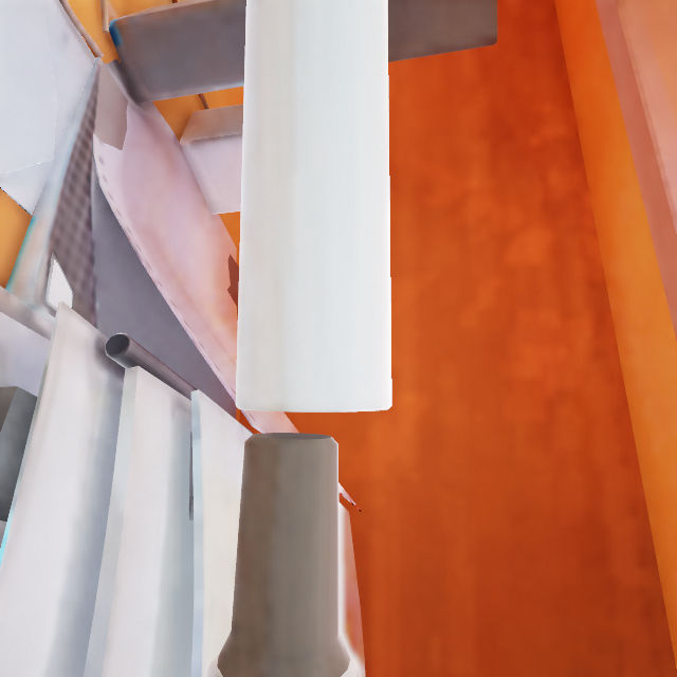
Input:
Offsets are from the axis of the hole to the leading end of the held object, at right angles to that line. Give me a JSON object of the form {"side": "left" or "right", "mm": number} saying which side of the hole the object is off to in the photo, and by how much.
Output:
{"side": "left", "mm": 2.1}
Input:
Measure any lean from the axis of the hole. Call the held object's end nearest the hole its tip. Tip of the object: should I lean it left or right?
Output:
Left.
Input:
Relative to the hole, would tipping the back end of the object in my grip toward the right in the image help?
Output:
Yes
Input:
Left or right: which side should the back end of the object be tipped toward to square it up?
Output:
Right
